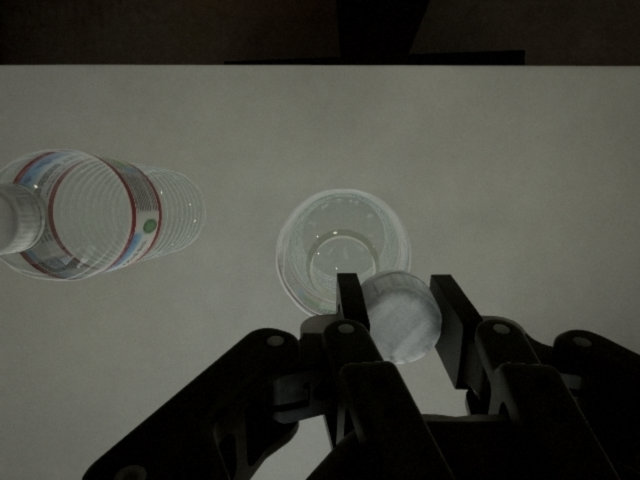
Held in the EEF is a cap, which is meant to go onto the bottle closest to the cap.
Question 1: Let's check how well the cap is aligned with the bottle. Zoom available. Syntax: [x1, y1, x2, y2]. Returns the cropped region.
[250, 130, 520, 400]
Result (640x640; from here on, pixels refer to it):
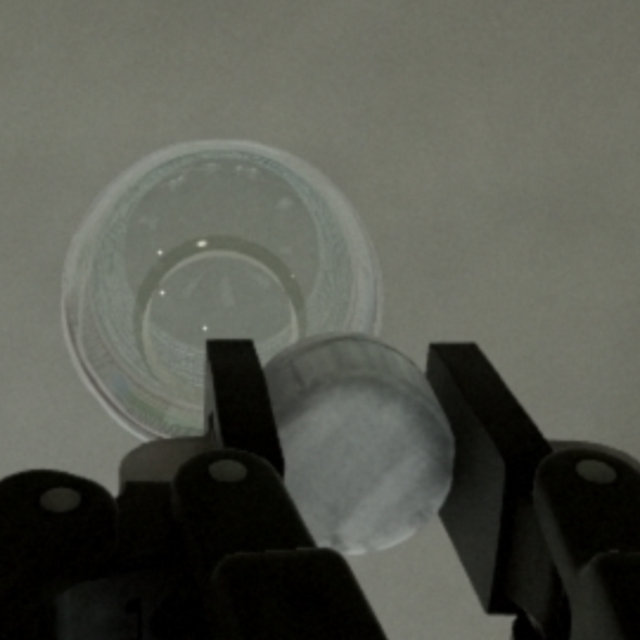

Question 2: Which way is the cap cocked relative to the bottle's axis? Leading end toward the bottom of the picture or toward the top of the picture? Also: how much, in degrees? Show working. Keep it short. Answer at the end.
Leading end at (338, 420)
10 mm back along its center line: (350, 453)
If it were straight, that would be at (345, 435)
The difference has a component of 18.5 px toward the bottom of the picture
At about 7.13 px/mm, that's 18.5 / 7.13 = 2.6 mm
Its back end leans asin(2.6 / 10) = 15° that way, so its leading end points toward the top of the picture
Answer: 15° up

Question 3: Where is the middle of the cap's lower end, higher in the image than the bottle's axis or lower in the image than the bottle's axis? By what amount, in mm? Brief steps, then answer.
Leading end at (338, 420), bottle at (219, 322)
Gap along the axis ≈ 26.2 mm
Pushed straight on, it lands at (323, 387)
Its miss has a component of 64.1 px toward the bottom of the picture
Scale that way ≈ 5.85 px/mm
Offset = 64.1 / 5.85 = 11.0 mm
Answer: 11.0 mm lower
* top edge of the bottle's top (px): (220, 234)
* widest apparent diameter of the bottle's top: 176 px
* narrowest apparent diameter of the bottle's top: 173 px
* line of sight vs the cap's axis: 29°
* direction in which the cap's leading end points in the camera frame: [-0.02, -0.33, 0.94]
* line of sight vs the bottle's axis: 7°
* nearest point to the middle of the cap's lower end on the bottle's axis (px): (219, 345)
